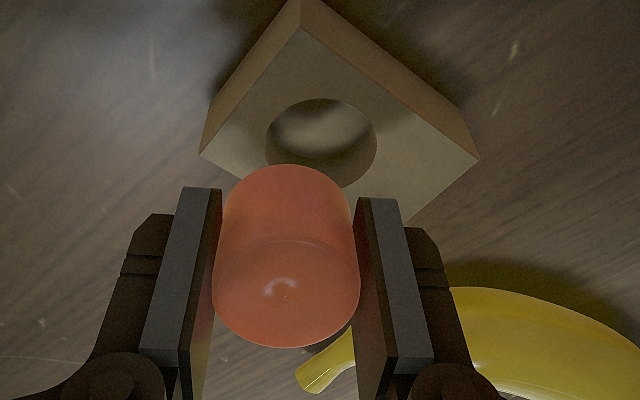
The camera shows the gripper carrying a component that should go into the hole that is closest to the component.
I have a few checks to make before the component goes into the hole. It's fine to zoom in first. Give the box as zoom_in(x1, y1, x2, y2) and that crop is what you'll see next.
zoom_in(110, 30, 480, 400)
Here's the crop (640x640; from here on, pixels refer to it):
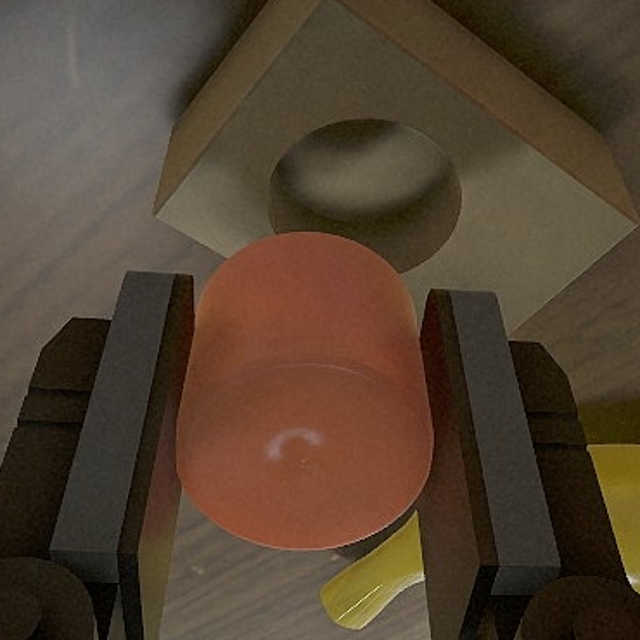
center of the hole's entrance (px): [364, 204]
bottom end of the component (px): [306, 329]
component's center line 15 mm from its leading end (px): [305, 402]
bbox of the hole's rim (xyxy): [266, 118, 461, 280]
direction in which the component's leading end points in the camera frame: [-0.04, -0.50, 0.86]
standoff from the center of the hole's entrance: 26.0 mm
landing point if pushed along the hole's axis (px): [309, 208]

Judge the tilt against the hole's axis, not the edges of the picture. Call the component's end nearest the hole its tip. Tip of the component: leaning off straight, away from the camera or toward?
Away

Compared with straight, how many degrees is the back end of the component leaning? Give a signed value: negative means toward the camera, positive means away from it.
-10°

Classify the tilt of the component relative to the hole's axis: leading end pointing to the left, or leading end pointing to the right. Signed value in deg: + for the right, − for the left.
-1

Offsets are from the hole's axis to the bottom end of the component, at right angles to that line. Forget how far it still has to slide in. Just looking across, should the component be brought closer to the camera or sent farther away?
closer

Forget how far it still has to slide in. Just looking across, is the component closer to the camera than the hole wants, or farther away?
farther away
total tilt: 10 degrees
